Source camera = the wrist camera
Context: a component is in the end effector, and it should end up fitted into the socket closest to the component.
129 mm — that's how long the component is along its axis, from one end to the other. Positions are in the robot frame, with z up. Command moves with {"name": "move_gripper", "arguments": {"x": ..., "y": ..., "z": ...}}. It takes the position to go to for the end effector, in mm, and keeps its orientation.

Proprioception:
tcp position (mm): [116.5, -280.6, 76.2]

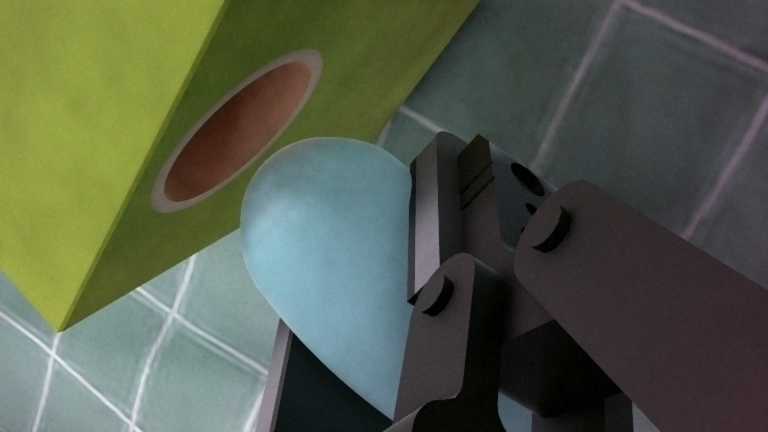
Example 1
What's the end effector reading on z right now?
76.2
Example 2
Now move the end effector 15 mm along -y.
{"name": "move_gripper", "arguments": {"x": 116.5, "y": -295.6, "z": 76.2}}
